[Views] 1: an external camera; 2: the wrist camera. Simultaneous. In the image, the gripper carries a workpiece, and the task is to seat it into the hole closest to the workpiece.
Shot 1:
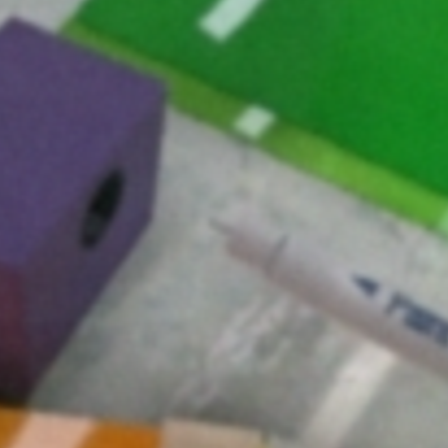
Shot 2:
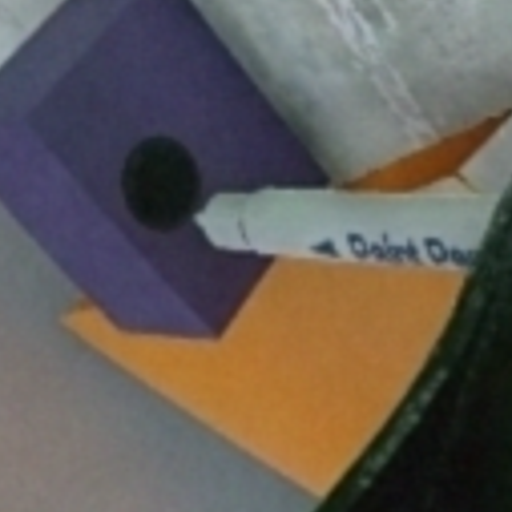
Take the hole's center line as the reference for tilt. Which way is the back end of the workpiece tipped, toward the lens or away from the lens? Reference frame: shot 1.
Toward the lens

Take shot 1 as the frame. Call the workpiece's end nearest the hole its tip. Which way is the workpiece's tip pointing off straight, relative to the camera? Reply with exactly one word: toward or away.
away

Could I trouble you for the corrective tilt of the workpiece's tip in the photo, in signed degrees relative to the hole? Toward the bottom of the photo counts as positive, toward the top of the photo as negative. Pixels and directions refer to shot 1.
+6.0°

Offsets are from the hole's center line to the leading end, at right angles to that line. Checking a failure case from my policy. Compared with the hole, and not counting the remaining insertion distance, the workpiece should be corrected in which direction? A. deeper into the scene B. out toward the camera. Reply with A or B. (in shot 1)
A

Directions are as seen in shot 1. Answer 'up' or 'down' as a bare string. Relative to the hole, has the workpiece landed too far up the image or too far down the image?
up

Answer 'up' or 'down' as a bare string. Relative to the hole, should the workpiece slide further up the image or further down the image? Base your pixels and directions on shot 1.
down
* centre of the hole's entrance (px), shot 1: (103, 208)
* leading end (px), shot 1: (209, 217)
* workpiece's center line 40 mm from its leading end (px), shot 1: (418, 333)
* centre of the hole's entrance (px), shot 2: (162, 183)
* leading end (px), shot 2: (199, 218)
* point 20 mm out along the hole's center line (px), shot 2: (236, 179)
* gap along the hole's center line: 18.8 mm
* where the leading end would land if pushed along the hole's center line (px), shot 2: (131, 219)
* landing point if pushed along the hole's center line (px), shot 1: (106, 173)
